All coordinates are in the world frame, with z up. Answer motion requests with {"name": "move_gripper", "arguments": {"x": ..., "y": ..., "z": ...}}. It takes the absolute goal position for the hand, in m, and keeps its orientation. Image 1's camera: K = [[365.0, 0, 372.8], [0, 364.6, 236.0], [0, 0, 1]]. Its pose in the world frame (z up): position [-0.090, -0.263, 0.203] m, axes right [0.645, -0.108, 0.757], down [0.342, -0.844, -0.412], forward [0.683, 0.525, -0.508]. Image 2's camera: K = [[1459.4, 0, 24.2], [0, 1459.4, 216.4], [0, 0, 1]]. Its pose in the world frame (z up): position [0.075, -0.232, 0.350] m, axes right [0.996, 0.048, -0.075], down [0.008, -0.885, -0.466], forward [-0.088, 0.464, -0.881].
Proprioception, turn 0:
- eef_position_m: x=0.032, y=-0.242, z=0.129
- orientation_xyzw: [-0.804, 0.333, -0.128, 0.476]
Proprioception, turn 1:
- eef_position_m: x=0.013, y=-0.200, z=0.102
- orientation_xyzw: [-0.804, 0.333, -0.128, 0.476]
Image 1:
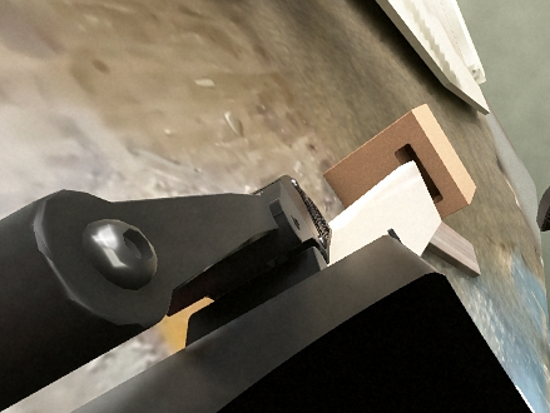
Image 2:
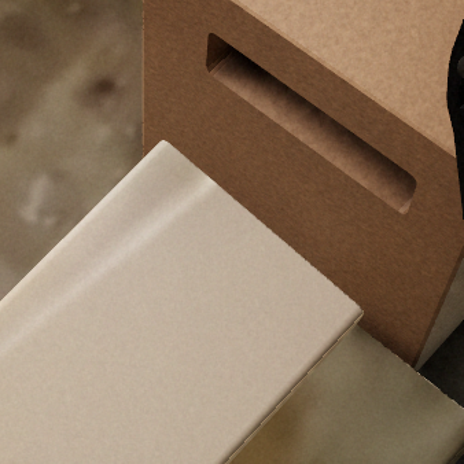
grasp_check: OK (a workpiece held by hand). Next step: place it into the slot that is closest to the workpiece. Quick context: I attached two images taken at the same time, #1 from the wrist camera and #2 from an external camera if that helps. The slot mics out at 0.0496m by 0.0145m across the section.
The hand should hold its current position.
{"name": "move_gripper", "arguments": {"x": 0.013, "y": -0.200, "z": 0.102}}
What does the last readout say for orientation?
[-0.804, 0.333, -0.128, 0.476]
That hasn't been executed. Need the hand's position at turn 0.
x=0.032, y=-0.242, z=0.129
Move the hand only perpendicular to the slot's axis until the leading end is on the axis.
{"name": "move_gripper", "arguments": {"x": 0.006, "y": -0.194, "z": 0.099}}
